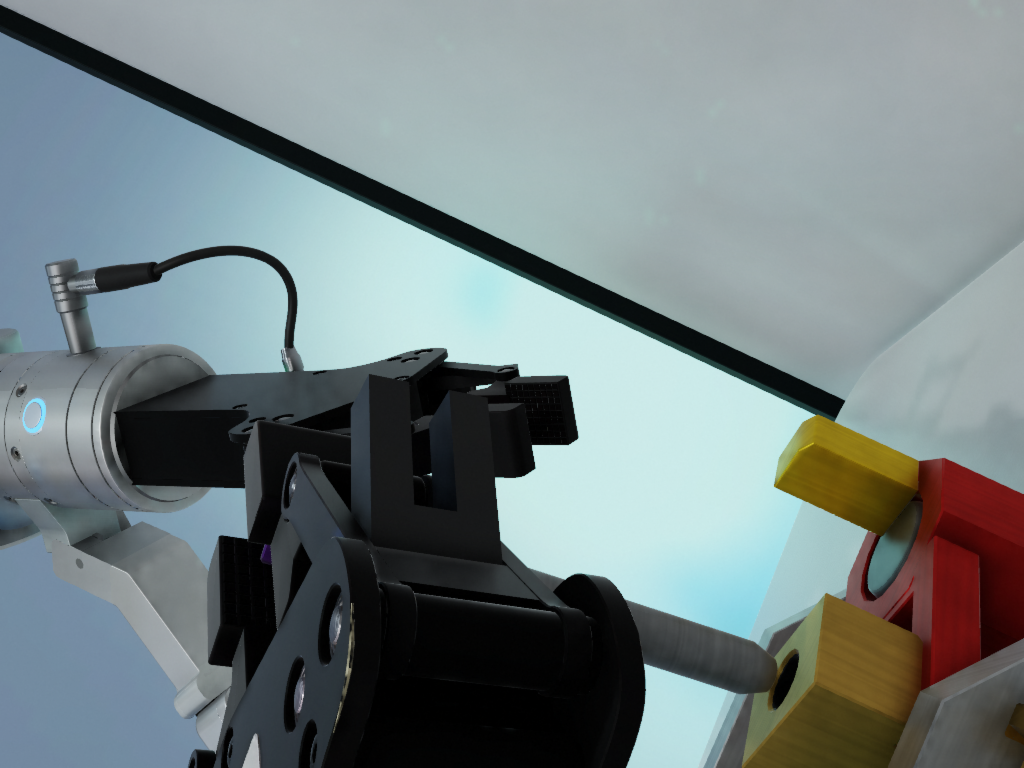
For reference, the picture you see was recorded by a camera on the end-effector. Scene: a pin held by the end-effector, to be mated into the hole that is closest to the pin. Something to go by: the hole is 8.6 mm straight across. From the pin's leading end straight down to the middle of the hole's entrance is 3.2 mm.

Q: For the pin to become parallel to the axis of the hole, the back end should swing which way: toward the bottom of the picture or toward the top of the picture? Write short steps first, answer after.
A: Leading end at (770, 675)
10 mm back along its center line: (708, 655)
If it were straight, that would be at (708, 646)
The difference has a component of 8.6 px toward the bottom of the picture
At about 6.85 px/mm, that's 8.6 / 6.85 = 1.3 mm
Its back end leans asin(1.3 / 10) = 7° that way, so its leading end points toward the top of the picture
Answer: Up
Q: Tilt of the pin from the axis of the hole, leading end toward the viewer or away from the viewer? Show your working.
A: If it were straight, the pin would be seen about 76° from end-on
It's seen about 67° from end-on
Its back end leans 76 - 67 = 9° toward the viewer, so its leading end points away from the viewer
Answer: Away
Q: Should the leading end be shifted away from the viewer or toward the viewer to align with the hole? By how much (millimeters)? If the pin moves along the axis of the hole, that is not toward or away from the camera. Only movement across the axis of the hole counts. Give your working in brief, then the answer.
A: Leading end at (770, 675), hole at (783, 680)
Gap along the axis ≈ 3.2 mm
Pushed straight in, it lands at (790, 685)
Its miss has a component of 7.6 px toward the viewer
Scale that way ≈ 1.79 px/mm
Offset = 7.6 / 1.79 = 4.2 mm
Answer: Away, 4.2 mm
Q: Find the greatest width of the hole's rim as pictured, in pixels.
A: 59 px
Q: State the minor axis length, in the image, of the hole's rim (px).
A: 15 px
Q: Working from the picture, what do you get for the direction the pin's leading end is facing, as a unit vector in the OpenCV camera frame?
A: [0.94, 0.33, 0.13]
